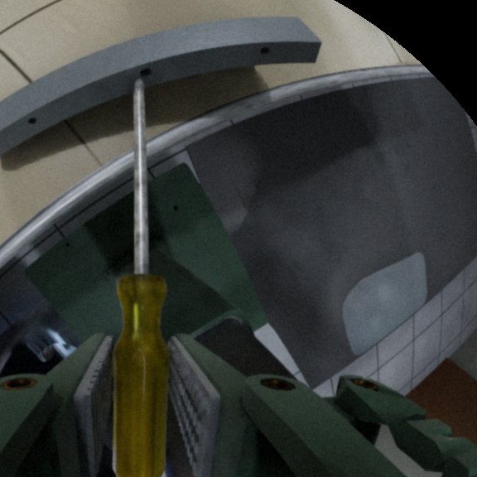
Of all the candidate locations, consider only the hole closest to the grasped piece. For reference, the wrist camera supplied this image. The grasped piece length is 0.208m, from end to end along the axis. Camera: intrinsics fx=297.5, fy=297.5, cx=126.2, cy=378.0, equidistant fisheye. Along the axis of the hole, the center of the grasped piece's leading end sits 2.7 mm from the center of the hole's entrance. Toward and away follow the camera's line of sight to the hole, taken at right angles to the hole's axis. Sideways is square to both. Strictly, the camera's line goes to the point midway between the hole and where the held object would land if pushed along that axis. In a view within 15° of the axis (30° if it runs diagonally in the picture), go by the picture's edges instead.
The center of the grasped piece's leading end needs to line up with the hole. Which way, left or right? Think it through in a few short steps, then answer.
Leading end at (139, 78), hole at (145, 72)
Gap along the axis ≈ 2.7 mm
Pushed straight in, it lands at (138, 76)
Its miss has a component of 8.8 px left
Scale that way ≈ 1.76 px/mm
Offset = 8.8 / 1.76 = 5.0 mm
Answer: Right
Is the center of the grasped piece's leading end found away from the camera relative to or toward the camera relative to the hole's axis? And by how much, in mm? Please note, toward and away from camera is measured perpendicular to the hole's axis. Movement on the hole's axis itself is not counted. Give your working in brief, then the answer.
Leading end at (139, 78), hole at (145, 72)
Gap along the axis ≈ 2.7 mm
Pushed straight in, it lands at (138, 76)
Its miss has a component of 1.0 px away from the camera
Scale that way ≈ 1.18 px/mm
Offset = 1.0 / 1.18 = 0.8 mm
Answer: Away, 0.8 mm
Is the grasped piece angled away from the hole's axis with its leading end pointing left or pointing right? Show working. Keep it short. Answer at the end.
Leading end at (139, 78)
50 mm back along its center line: (140, 136)
If it were straight, that would be at (167, 137)
The difference has a component of 23.5 px left
At about 2.04 px/mm, that's 23.5 / 2.04 = 11.5 mm
Its rear end leans asin(11.5 / 50) = 13° that way, so its leading end points right
Answer: Right
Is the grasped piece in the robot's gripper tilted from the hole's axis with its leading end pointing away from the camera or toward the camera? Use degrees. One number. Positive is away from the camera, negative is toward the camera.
8
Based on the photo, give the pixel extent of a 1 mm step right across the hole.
1.8
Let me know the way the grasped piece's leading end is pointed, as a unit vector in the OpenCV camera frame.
[0.01, -1.00, -0.09]
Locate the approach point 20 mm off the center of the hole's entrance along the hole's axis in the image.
(156, 92)
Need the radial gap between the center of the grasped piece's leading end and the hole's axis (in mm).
5.1 mm
